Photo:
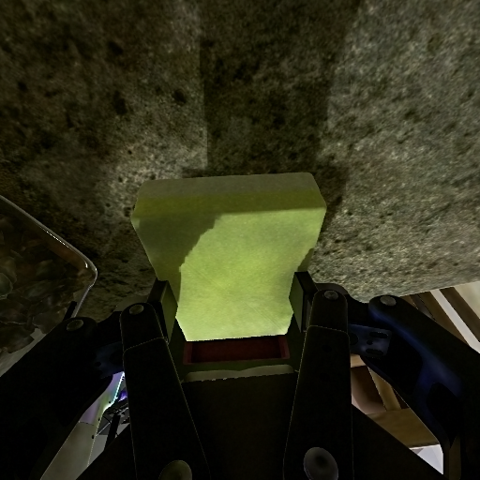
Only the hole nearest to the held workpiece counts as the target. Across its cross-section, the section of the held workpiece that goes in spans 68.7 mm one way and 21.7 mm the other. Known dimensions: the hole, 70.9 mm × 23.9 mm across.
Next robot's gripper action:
Tilt the held workpiece's rear end 8° farther from the camera, pivoting on its leading end. Move the held workpiece 3.7 mm closer to the camera. Then push it straight in.
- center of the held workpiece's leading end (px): (236, 323)
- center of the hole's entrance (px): (236, 344)
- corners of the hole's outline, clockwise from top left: (189, 332), (280, 327), (286, 357), (186, 363)
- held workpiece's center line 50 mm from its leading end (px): (234, 286)
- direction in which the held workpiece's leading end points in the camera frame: [0.01, 0.66, 0.75]
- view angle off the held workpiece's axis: 23°
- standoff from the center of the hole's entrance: 22.2 mm
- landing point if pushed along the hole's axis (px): (236, 339)
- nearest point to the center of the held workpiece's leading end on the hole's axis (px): (235, 328)
